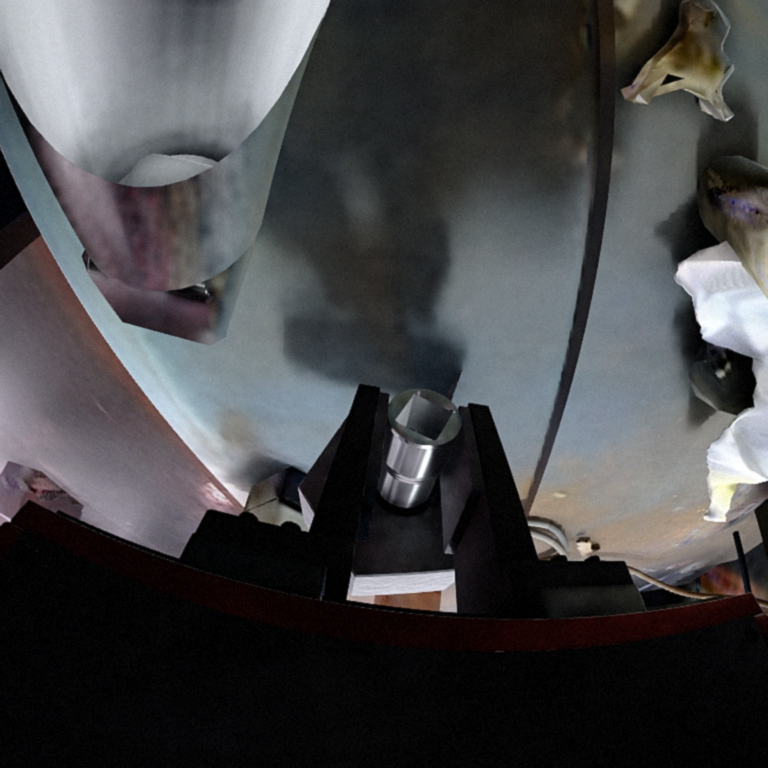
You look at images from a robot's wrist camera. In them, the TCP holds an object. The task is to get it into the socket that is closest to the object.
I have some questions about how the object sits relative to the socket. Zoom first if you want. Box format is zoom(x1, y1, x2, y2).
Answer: zoom(300, 370, 490, 560)
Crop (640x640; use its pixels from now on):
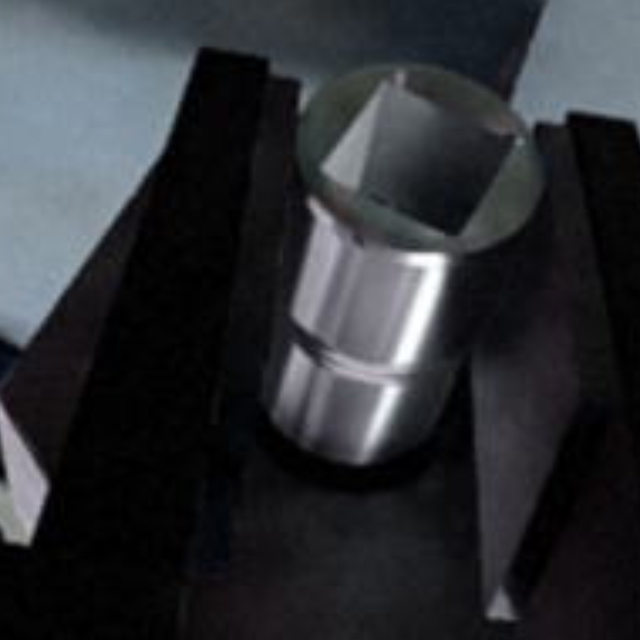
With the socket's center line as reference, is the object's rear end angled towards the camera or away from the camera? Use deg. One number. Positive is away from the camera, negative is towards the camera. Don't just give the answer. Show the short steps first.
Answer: Leading end at [350, 384]
30 mm back along its center line: [404, 209]
If it were straight, that would be at [403, 230]
The difference has a component of 20.9 px away from the camera
At about 9.25 px/mm, that's 20.9 / 9.25 = 2.3 mm
Its rear end leans asin(2.3 / 30) = 4° that way, so its leading end points towards the camera
Answer: +4
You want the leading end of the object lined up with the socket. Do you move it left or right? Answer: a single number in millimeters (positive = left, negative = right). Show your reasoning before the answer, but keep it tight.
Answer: Leading end at [350, 384], socket at [351, 390]
Gap along the axis ≈ 0.9 mm
Pushed straight in, it lands at [349, 388]
Its miss has a component of 2.5 px left
Scale that way ≈ 9.4 px/mm
Offset = 2.5 / 9.4 = 0.3 mm
Answer: -0.3
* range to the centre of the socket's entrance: 14.2 cm
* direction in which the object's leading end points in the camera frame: [-0.12, 0.71, 0.69]
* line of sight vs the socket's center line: 28 degrees
